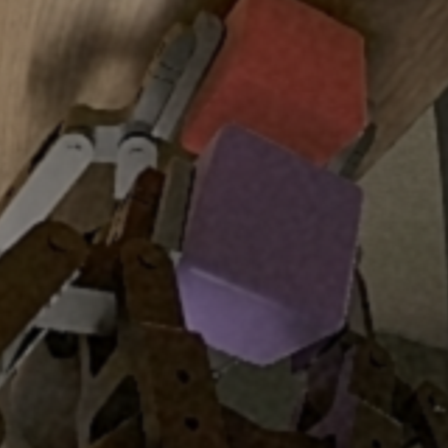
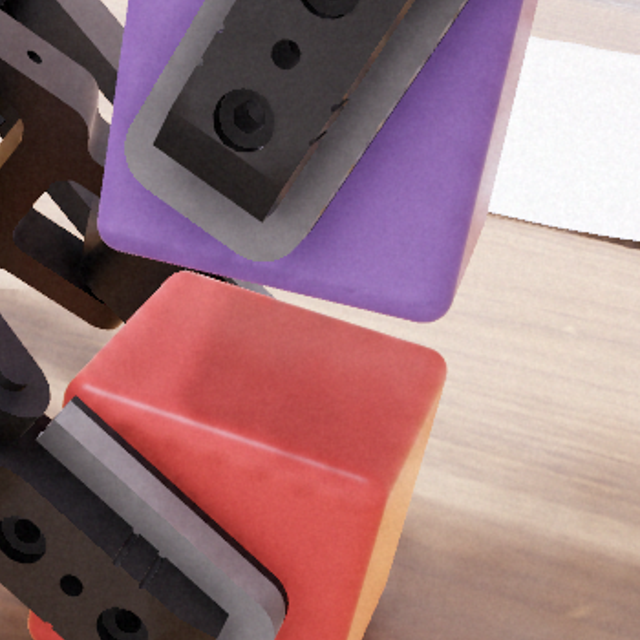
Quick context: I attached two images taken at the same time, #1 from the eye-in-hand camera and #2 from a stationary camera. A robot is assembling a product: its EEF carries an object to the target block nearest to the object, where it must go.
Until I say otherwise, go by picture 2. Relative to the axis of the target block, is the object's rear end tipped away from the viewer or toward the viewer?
away
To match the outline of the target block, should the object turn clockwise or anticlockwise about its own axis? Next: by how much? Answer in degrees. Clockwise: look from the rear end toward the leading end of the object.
clockwise, 3°
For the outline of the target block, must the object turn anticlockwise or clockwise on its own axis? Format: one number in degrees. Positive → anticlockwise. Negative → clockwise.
-3
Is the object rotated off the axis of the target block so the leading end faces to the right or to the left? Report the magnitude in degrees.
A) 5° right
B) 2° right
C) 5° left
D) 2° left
B
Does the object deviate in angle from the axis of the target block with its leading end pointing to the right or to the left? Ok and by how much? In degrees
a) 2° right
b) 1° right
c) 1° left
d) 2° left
a
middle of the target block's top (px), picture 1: [269, 139]
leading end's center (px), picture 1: [264, 187]
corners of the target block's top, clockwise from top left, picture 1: [242, 69], [367, 130], [290, 196], [178, 149]
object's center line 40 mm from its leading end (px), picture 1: [230, 318]
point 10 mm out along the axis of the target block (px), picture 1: [266, 166]
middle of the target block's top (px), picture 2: [270, 363]
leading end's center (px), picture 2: [298, 243]
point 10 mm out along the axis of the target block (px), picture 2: [285, 294]
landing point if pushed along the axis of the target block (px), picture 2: [271, 363]
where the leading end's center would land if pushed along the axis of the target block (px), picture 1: [269, 139]
